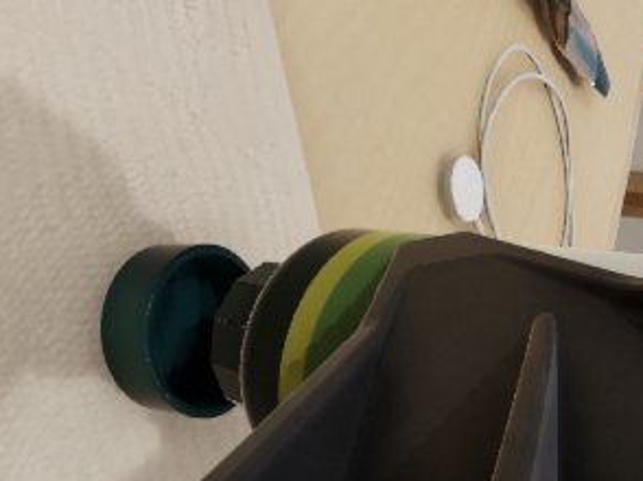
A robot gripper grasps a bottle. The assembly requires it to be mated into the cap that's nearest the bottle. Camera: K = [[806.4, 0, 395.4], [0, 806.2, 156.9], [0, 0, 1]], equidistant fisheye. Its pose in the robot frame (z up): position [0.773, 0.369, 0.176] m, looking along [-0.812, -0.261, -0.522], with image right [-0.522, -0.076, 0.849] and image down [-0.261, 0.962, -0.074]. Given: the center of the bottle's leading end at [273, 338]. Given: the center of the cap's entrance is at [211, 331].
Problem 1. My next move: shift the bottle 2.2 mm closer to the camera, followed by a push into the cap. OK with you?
Not yet. Tilt the bottle's tail end 7.0° up in the image and 7.6° farther from the camera, pivoting on its leading end. Then make that move, and push it straight in.

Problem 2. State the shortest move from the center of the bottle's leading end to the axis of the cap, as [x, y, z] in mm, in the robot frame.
[2.2, -0.2, 0.0]

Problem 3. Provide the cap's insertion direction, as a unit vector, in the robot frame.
[0.00, 0.00, -1.00]

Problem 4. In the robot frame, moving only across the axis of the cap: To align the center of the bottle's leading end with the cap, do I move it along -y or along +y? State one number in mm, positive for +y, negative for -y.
-0.2
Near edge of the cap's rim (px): [151, 326]
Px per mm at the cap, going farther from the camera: 3.2
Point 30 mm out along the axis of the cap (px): [319, 340]
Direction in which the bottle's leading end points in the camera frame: [-0.76, -0.02, 0.65]

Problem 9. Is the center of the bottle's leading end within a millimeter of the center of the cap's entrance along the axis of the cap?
No
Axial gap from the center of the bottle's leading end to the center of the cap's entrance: 16.2 mm
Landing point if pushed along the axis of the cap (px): [218, 333]
